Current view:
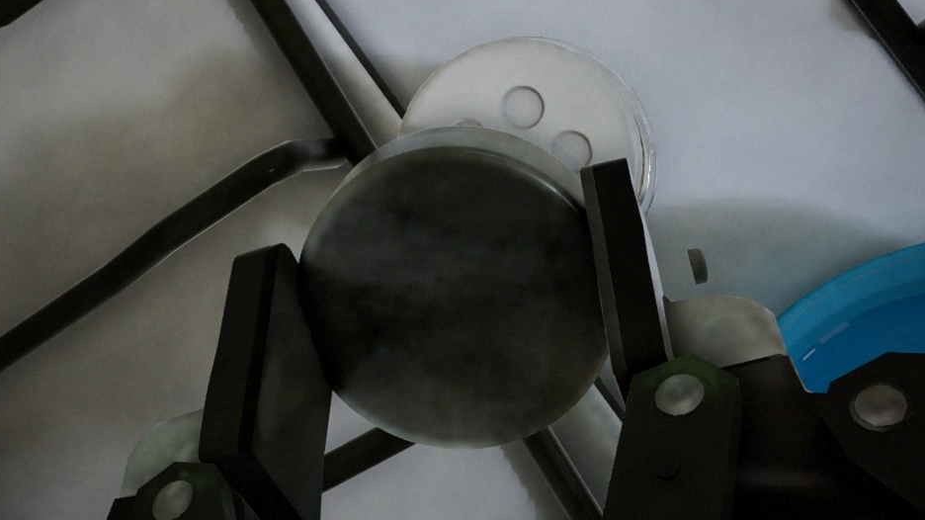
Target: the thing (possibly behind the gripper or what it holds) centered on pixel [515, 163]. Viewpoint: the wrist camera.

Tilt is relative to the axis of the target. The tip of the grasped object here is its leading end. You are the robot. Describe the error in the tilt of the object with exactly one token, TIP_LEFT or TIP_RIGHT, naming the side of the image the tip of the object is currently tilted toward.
TIP_LEFT
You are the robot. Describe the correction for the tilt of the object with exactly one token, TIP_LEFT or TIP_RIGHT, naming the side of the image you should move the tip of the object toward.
TIP_RIGHT
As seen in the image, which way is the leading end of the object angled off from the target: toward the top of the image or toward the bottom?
top
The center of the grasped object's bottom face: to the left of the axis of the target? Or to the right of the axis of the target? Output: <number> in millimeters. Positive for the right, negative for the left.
-6.6
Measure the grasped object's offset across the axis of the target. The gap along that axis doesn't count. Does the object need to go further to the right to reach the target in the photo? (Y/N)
Y
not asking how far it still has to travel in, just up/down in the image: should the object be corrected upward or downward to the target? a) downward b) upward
b
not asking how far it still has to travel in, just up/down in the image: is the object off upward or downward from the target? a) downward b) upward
a
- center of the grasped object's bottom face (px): (463, 272)
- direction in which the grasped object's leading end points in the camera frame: [0.11, -0.31, 0.94]
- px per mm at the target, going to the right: 6.4
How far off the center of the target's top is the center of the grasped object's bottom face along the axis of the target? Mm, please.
Unclear from nearly end-on: probably 3 to 23 mm. A look from the side would settle it.
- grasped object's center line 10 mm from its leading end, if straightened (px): (451, 277)
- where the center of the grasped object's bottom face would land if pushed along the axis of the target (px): (473, 268)
